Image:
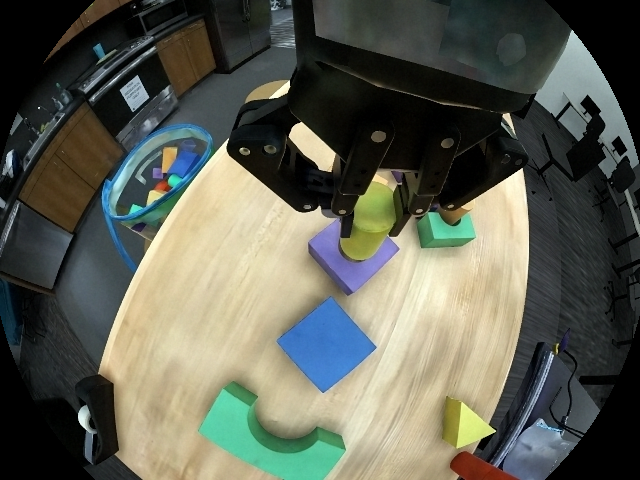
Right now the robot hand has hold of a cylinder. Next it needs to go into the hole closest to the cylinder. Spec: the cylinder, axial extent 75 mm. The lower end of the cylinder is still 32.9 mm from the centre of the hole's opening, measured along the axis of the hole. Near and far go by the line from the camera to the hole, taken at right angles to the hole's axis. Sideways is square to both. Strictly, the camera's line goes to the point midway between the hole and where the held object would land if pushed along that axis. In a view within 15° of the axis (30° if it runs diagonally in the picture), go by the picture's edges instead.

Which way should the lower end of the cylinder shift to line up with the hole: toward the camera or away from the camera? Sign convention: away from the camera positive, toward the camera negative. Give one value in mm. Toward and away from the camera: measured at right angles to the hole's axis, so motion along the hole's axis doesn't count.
7.0
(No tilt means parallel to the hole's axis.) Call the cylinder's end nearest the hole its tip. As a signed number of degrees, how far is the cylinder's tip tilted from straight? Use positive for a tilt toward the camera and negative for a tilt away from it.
-4°
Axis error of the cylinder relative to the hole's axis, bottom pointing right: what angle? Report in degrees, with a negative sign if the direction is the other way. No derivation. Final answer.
4
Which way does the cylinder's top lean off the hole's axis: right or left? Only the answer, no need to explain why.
left
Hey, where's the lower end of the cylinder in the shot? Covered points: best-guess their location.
[359, 241]
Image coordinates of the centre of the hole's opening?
[355, 245]
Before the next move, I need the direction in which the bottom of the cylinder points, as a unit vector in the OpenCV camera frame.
[0.05, 0.32, 0.95]
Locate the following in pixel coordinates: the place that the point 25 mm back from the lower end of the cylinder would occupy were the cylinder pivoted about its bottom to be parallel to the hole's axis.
[365, 231]
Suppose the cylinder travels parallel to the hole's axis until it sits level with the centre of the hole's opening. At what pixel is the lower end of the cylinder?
[353, 251]
